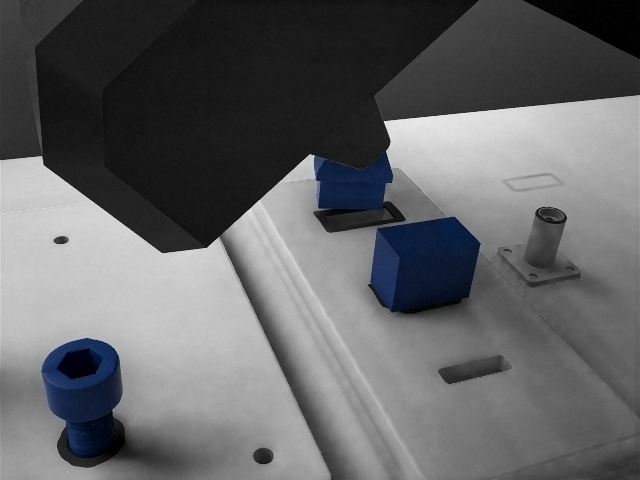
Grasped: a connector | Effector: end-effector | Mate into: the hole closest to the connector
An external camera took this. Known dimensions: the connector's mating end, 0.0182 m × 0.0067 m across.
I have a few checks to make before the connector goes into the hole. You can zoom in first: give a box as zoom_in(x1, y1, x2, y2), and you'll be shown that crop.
zoom_in(280, 130, 430, 280)
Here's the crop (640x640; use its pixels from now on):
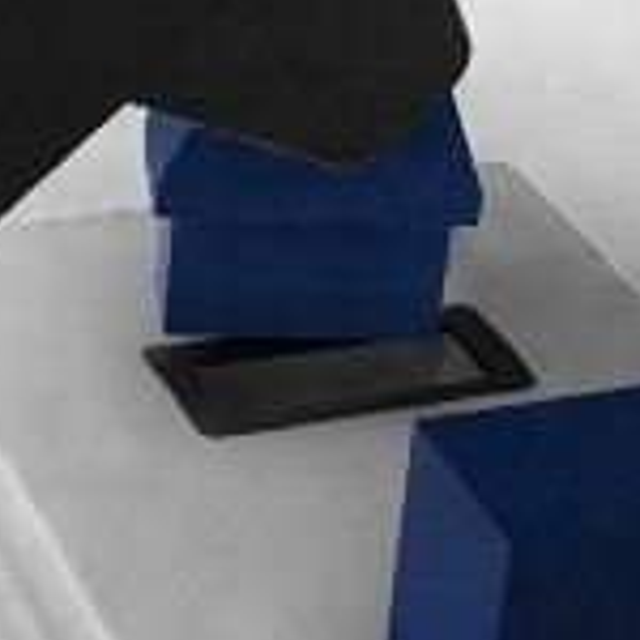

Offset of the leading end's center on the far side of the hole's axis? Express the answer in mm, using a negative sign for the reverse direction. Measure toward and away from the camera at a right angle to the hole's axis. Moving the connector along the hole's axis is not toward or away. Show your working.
Leading end at [294, 312], hole at [342, 367]
Gap along the axis ≈ 2.7 mm
Pushed straight in, it lands at [291, 346]
Its miss has a component of 15.8 px away from the camera
Scale that way ≈ 7.7 px/mm
Offset = 15.8 / 7.7 = 2.1 mm
So: 2.1

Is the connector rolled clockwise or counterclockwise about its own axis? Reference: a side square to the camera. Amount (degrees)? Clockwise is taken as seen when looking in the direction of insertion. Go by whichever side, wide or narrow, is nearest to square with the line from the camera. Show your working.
Across its leading end, its midline runs from [158, 309] to [428, 315]
Square to the camera, that would run from [158, 297] to [430, 327]
So it's rolled about 10° counterclockwise
So: 10 deg counterclockwise

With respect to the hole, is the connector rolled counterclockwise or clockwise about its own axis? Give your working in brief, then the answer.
Across its leading end, its midline runs from [158, 309] to [428, 315]
Matched to the hole, that would run from [167, 328] to [418, 297]
So it's rolled about 16° clockwise
So: Clockwise
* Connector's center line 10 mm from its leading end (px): [309, 179]
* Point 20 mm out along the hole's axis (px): [372, 97]
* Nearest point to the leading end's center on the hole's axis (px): [346, 333]
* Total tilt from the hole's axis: 1 deg
